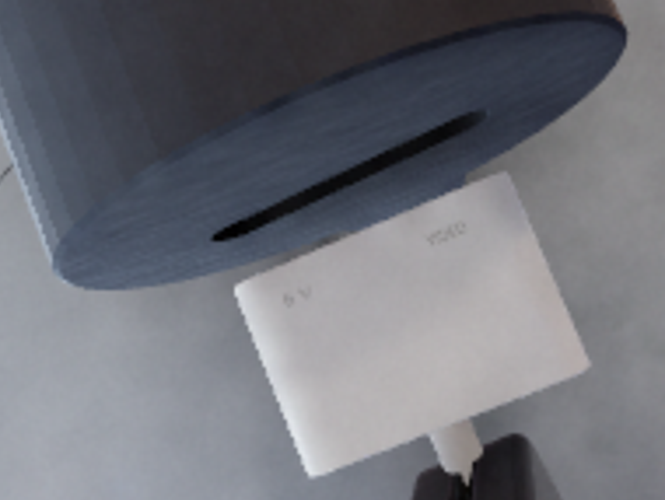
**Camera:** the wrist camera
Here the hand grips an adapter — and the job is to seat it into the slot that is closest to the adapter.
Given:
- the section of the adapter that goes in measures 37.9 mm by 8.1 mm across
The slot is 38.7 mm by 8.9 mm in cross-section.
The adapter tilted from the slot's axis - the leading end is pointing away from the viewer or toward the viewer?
Toward

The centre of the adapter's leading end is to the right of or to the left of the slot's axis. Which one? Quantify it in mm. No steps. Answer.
0.1 mm right

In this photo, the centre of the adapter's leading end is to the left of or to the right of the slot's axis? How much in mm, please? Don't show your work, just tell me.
0.1 mm right

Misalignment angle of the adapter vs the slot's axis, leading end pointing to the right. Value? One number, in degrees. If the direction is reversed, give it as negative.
0.0

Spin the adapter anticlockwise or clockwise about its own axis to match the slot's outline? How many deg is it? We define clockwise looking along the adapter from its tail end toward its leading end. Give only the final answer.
7.2° anticlockwise
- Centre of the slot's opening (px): (345, 179)
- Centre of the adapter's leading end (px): (368, 231)
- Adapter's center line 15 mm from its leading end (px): (413, 340)
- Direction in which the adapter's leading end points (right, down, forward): [-0.38, -0.92, 0.08]
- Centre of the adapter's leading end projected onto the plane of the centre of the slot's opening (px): (347, 182)
